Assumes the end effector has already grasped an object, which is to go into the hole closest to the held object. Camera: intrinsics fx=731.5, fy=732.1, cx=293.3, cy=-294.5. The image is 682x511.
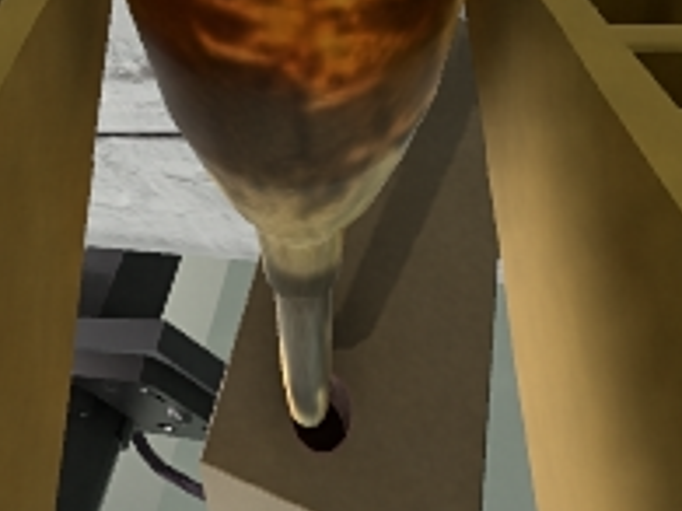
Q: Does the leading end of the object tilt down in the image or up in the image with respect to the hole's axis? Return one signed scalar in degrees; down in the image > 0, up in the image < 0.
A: +18.3

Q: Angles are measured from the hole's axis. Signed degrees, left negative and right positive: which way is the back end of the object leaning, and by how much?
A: -4.2°

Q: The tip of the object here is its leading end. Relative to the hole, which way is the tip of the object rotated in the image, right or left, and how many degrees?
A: Right, 4.2 degrees
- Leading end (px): (309, 406)
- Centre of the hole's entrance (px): (321, 410)
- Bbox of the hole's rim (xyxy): [291, 371, 351, 452]
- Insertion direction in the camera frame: [-0.02, 0.82, 0.57]
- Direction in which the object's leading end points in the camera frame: [0.05, 0.96, 0.28]

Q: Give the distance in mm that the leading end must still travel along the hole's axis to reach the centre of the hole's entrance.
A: Unclear when looking along the axis: about 0 to 15 mm. A side view would settle it.
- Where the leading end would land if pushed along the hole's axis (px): (308, 413)
